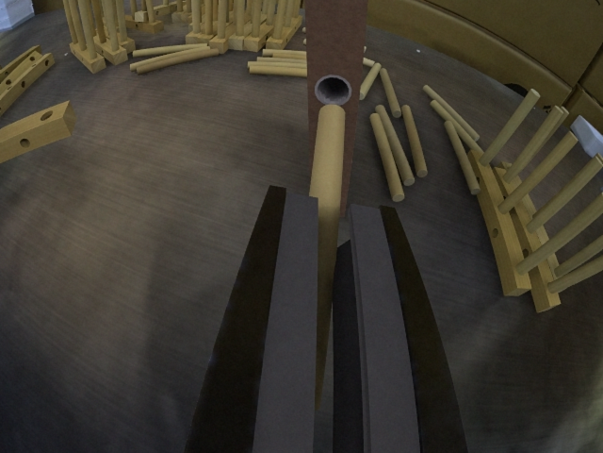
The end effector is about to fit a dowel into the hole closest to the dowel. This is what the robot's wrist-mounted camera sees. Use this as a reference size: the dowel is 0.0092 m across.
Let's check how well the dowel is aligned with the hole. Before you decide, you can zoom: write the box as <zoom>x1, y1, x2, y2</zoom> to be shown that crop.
<zoom>240, 40, 420, 220</zoom>
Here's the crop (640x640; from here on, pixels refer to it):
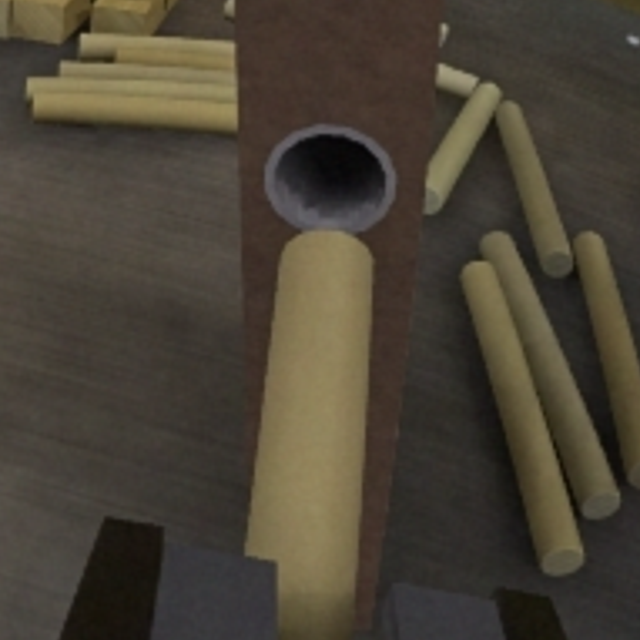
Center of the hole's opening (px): x=330, y=182
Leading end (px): x=327, y=259
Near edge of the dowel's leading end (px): x=330, y=226
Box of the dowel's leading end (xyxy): [281, 226, 373, 290]
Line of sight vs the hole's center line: 30 deg
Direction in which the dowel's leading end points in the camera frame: [0.12, -0.92, 0.38]
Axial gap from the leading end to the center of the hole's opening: 16.2 mm
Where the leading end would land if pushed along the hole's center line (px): x=334, y=182
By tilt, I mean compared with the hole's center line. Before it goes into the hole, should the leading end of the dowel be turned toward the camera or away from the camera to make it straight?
away
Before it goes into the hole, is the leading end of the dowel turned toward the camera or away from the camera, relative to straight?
toward
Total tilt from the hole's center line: 11 deg
